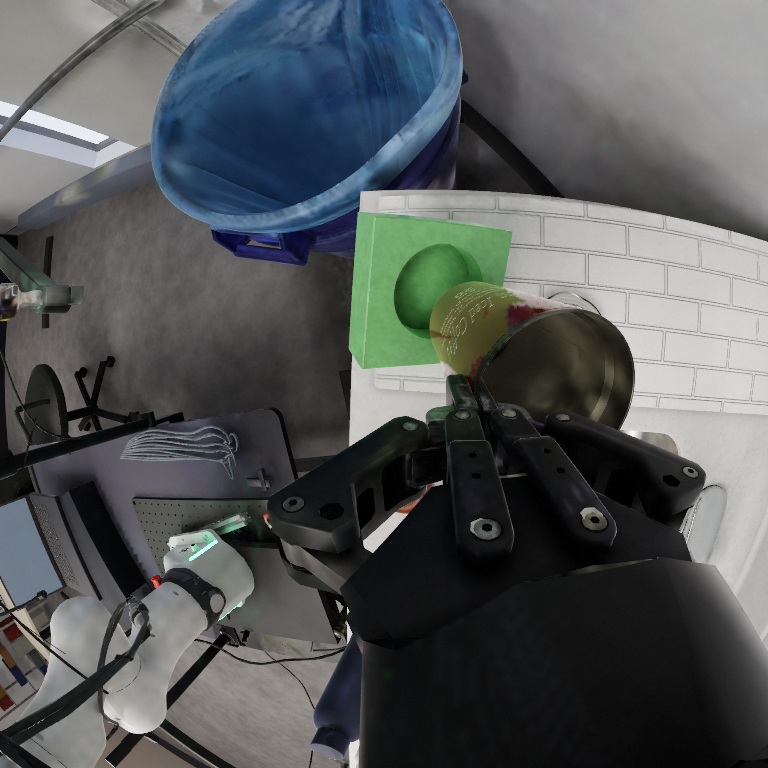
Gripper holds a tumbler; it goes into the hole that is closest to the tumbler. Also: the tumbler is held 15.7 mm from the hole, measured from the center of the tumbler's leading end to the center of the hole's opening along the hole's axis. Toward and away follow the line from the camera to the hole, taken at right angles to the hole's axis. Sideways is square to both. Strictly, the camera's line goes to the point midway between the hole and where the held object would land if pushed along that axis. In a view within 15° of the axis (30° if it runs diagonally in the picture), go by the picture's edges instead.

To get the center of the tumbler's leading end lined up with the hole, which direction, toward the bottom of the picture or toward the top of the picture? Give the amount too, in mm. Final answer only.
up, 7.6 mm

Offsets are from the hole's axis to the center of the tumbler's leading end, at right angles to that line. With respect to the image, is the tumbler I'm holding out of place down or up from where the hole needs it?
down

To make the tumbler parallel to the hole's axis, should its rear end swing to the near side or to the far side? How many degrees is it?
far side, 17 deg

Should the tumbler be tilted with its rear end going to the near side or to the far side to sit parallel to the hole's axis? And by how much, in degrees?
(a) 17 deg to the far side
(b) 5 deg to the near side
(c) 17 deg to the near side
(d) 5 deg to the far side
a

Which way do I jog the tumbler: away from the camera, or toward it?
toward

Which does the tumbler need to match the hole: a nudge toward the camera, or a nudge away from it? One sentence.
It needs a nudge toward the camera.

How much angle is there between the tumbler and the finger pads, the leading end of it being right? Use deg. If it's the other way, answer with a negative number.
-5

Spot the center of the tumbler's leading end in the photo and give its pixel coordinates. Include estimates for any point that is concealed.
(472, 325)

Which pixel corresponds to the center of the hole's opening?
(440, 292)

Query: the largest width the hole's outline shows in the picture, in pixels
99 px

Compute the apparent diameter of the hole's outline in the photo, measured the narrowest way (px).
85 px

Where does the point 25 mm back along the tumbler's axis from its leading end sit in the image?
(482, 333)

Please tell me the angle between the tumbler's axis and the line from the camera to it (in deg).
22 deg

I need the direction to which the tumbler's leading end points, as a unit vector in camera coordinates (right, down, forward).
[-0.07, -0.39, 0.92]

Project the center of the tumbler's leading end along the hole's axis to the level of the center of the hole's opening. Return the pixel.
(462, 318)

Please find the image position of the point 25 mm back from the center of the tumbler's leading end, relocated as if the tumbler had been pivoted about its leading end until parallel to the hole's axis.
(490, 337)

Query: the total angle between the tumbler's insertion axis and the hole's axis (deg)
17 deg
